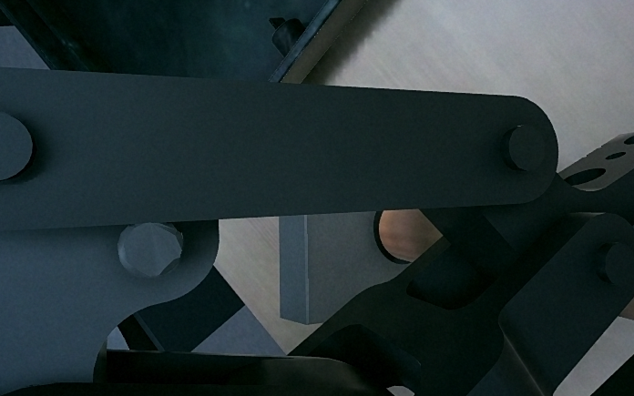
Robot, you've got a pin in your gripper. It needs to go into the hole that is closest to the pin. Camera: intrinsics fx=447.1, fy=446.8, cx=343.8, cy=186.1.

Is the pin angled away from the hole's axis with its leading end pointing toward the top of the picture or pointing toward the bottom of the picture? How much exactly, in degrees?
Up, 5.7 degrees
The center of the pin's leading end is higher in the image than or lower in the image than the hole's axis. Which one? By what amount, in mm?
0 mm
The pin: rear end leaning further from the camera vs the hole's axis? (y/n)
No
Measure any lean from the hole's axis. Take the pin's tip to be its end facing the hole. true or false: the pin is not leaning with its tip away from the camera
false
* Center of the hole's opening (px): [402, 228]
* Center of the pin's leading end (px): [406, 227]
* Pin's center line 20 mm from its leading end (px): [430, 230]
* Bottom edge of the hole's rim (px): [406, 264]
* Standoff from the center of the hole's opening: 5 mm
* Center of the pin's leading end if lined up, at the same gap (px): [409, 228]
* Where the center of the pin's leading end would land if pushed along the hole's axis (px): [399, 228]
